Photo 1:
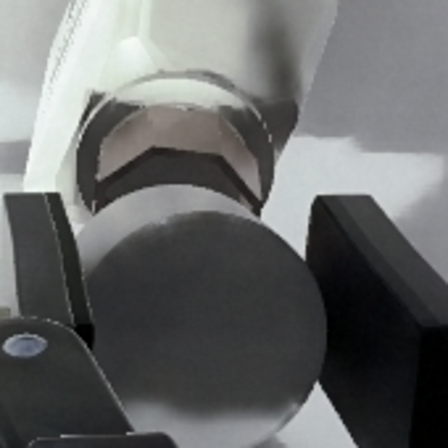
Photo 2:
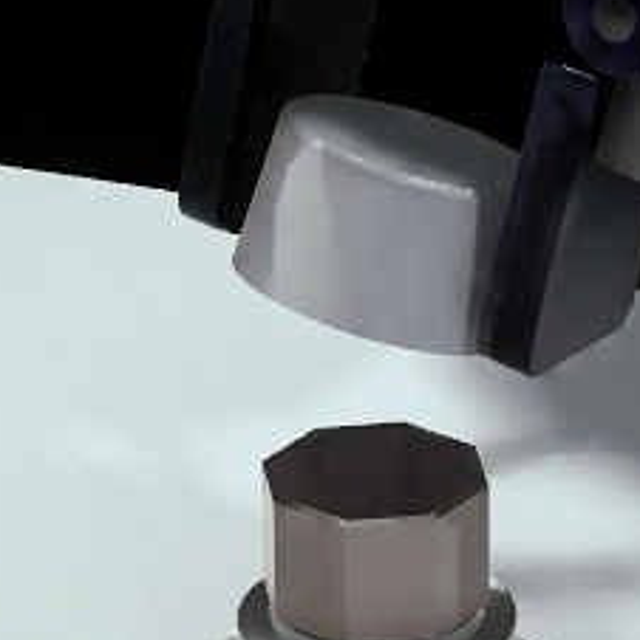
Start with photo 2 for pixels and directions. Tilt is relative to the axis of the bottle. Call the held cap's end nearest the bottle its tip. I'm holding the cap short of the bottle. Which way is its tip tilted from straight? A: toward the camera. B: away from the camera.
A
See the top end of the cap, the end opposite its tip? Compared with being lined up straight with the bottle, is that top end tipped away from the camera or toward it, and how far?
Away from the camera, 11 degrees.
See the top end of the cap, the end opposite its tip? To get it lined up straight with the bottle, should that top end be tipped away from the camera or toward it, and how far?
Toward the camera, 11 degrees.
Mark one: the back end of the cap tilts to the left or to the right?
right
